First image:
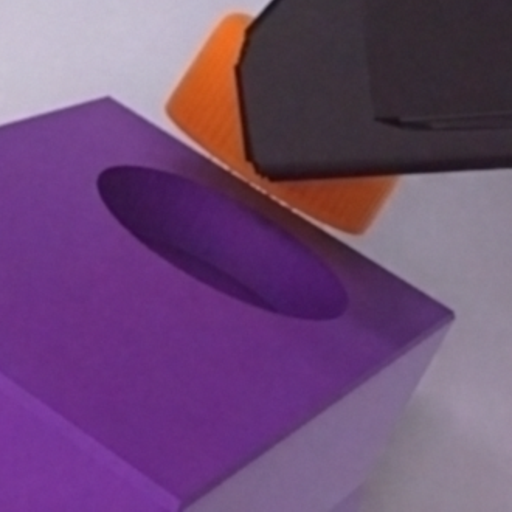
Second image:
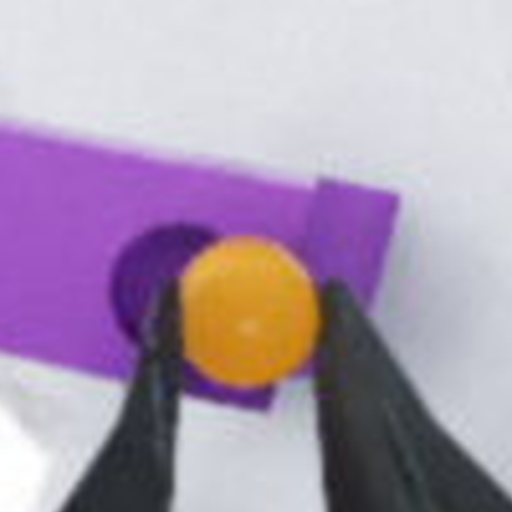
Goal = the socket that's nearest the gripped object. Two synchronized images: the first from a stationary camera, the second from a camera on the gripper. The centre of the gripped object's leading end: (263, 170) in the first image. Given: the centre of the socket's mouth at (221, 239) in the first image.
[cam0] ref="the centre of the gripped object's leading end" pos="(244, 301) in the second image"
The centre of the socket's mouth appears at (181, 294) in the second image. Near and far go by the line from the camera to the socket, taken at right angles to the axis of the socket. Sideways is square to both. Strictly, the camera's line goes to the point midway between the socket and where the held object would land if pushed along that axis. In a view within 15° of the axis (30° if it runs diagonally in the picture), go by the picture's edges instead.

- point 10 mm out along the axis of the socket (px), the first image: (273, 142)
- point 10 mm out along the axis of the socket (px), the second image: (170, 310)
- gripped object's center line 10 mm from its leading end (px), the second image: (248, 323)
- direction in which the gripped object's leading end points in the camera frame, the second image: [0.01, -0.12, 0.99]
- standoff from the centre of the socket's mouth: 4 mm
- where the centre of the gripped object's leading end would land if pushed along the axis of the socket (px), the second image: (246, 295)
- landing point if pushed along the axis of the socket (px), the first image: (243, 208)

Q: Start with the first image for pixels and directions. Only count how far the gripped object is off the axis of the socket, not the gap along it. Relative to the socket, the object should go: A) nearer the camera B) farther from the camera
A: A

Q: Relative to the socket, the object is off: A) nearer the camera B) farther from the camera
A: B

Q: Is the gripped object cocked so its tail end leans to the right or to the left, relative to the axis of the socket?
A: right

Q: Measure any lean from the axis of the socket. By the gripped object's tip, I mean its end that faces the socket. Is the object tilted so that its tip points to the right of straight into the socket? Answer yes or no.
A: no

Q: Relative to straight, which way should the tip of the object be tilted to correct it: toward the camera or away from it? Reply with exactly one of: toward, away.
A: away

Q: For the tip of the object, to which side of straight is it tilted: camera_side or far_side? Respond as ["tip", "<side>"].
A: ["tip", "camera_side"]

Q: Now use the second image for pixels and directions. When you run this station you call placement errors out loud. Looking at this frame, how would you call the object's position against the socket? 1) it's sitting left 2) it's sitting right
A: 2

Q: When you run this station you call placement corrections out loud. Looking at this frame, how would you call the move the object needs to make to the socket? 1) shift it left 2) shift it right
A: 1
